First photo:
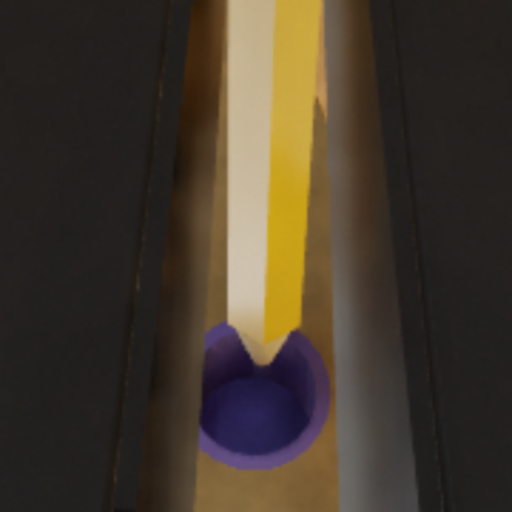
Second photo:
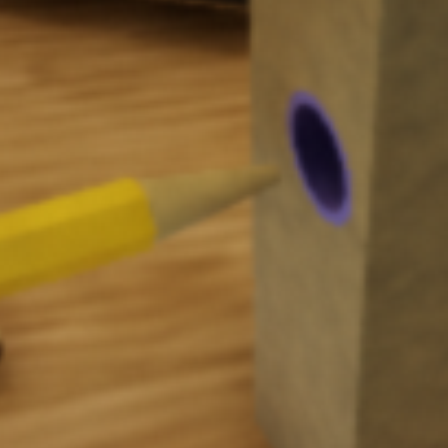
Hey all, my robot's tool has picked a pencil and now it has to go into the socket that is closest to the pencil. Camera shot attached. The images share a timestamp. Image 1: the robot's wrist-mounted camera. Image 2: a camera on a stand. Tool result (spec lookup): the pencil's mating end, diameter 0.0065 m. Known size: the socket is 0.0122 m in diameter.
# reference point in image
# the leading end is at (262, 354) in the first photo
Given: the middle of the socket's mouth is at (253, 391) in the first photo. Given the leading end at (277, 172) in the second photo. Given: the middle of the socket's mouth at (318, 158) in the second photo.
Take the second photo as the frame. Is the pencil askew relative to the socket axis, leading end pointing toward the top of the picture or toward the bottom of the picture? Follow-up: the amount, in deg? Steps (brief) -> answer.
Leading end at (277, 172)
20 mm back along its center line: (87, 229)
If it were straight, that would be at (87, 232)
The difference has a component of 2.5 px toward the top of the picture
At about 10.13 px/mm, that's 2.5 / 10.13 = 0.2 mm
Its rear end leans asin(0.2 / 20) = 1° that way, so its leading end points toward the bottom of the picture
So: Down, 1 deg

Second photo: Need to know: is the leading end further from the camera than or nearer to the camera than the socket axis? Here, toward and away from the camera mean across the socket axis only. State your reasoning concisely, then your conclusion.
The second photo: leading end at (277, 172), socket at (318, 158)
The first photo: leading end at (262, 354), socket at (253, 391)
Let g be the gap along the axis, d the offset away from the second photo's camera, and s the offset downward in the second photo
s ≈ 0.2 mm
In the second photo it looks 4.5 mm out along the axis: 0.94 g + 0.35 d = 4.5
In the first photo it looks 3.4 mm out along the axis: 0.32 g + 0.87 d + 0.37 s = 3.4
Solving: g = 3.9 mm, d = 2.4 mm
So: Further
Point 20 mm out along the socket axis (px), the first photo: (254, 319)
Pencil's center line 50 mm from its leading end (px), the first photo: (269, 165)
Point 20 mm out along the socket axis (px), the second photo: (132, 216)
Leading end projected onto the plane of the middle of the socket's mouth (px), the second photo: (311, 162)
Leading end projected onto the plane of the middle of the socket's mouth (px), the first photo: (262, 368)
